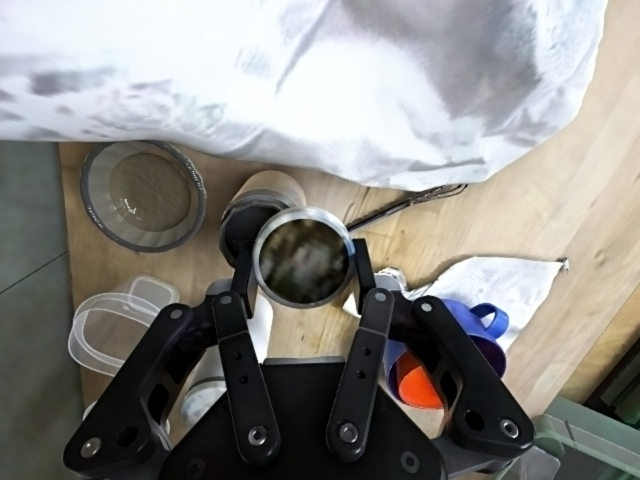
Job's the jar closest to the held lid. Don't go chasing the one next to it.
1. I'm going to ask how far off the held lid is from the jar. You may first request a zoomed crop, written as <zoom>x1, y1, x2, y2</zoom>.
<zoom>180, 90, 510, 420</zoom>
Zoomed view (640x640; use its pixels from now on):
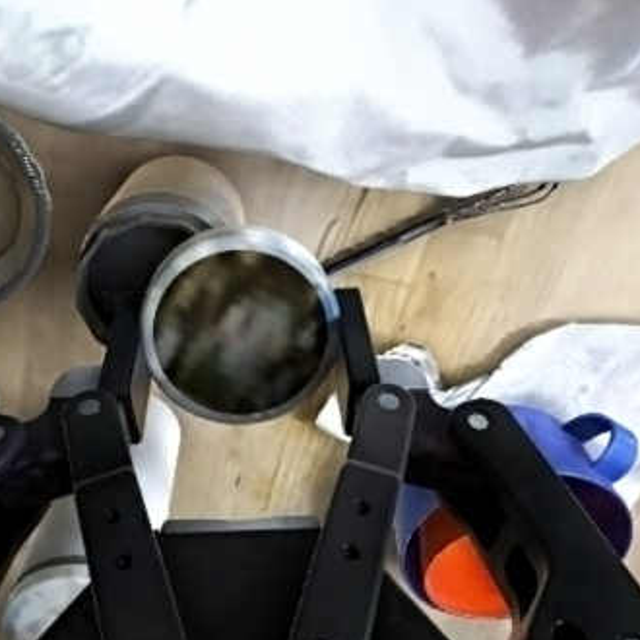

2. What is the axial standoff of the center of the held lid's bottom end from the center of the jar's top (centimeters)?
1.53 cm

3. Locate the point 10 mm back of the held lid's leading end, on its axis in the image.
(241, 333)

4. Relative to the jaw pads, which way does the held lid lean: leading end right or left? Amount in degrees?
Left, 1.3°

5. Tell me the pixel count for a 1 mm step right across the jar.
3.4

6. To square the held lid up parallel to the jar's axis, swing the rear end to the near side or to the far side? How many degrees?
Far side, 5.8°

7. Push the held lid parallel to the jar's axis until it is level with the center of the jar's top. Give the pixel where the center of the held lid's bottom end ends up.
(240, 296)

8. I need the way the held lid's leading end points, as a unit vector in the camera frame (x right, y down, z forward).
[-0.07, -0.32, 0.95]

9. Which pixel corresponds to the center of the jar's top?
(156, 296)
